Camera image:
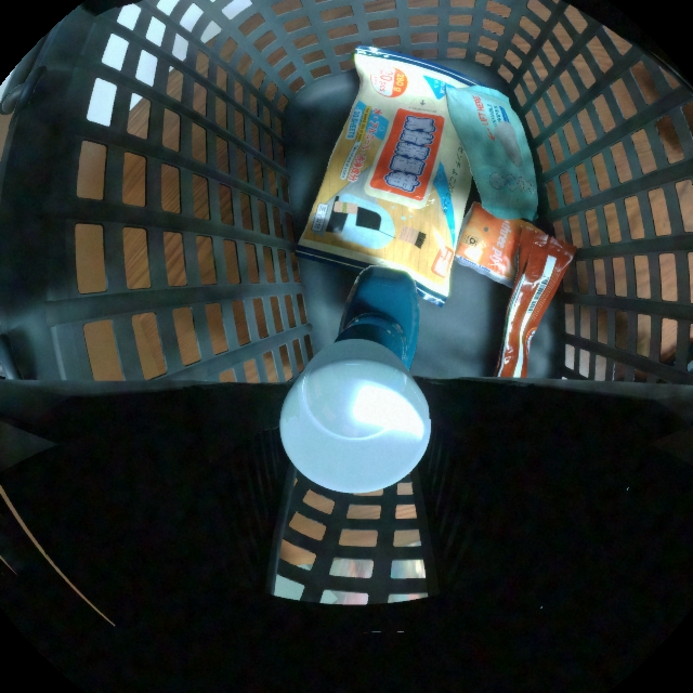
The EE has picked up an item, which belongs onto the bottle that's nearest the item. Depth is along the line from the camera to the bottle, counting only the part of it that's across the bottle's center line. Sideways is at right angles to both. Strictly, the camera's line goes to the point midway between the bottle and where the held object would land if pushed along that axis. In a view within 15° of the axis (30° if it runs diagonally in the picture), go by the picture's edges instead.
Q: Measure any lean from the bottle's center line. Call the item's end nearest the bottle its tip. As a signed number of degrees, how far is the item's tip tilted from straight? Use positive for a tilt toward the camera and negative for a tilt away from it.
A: -4.6°

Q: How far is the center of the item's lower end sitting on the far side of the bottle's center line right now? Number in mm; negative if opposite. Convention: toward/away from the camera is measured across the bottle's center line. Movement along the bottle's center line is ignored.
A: 5

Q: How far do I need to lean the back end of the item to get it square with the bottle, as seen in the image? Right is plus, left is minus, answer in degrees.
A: -8.1°

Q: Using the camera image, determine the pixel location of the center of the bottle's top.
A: (365, 360)

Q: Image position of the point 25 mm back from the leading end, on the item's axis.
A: (355, 431)

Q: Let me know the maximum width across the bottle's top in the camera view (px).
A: 73 px

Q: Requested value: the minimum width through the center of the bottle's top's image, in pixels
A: 69 px

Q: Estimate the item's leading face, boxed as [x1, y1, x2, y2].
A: [300, 338, 410, 441]

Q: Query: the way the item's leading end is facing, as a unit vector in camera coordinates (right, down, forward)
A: [0.03, -0.19, 0.98]

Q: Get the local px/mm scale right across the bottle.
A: 2.8

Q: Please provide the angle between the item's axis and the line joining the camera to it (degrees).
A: 19.7°

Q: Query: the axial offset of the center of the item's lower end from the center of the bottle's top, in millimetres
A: 19 mm

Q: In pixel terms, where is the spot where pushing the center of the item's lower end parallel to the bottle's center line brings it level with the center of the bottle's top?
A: (364, 374)
